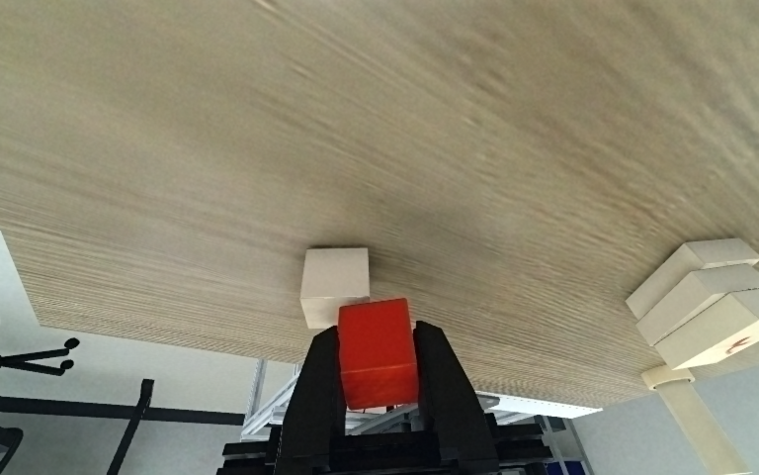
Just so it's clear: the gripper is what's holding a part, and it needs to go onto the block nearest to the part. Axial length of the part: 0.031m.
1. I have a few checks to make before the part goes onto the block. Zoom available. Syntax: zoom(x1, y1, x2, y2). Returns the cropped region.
zoom(210, 175, 510, 475)
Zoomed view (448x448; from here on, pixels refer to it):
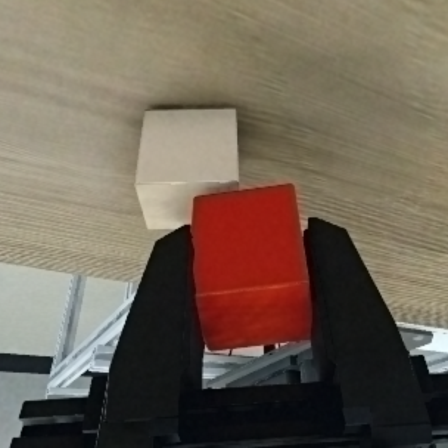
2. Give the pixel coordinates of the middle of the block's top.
[190, 207]
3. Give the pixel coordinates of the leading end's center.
[250, 219]
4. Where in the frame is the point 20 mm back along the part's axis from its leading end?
[253, 281]
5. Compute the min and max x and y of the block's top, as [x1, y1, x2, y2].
[133, 181, 240, 230]
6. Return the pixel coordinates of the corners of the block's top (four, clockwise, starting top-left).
[133, 184], [240, 181], [238, 227], [147, 230]
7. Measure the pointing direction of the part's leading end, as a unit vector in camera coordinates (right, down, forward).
[-0.04, -0.60, 0.80]
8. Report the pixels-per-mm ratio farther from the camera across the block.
1.6
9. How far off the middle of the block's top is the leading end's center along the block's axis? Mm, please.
5 mm
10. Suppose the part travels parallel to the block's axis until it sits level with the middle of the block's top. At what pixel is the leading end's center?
[249, 204]
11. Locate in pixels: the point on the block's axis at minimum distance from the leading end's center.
[189, 223]
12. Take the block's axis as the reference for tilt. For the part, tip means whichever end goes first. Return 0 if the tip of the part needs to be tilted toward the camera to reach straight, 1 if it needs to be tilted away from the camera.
0
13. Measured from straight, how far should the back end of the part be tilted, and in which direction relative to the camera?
11°, away from the camera
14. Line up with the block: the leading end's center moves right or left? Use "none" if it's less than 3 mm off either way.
left
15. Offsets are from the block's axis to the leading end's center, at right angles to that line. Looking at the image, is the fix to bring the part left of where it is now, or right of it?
The fix is to bring it left.
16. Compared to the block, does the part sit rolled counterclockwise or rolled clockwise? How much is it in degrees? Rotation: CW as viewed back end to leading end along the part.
10 degrees counterclockwise
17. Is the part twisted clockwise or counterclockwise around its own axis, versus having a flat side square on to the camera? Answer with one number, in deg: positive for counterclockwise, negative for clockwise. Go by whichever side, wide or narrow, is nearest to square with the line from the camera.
7
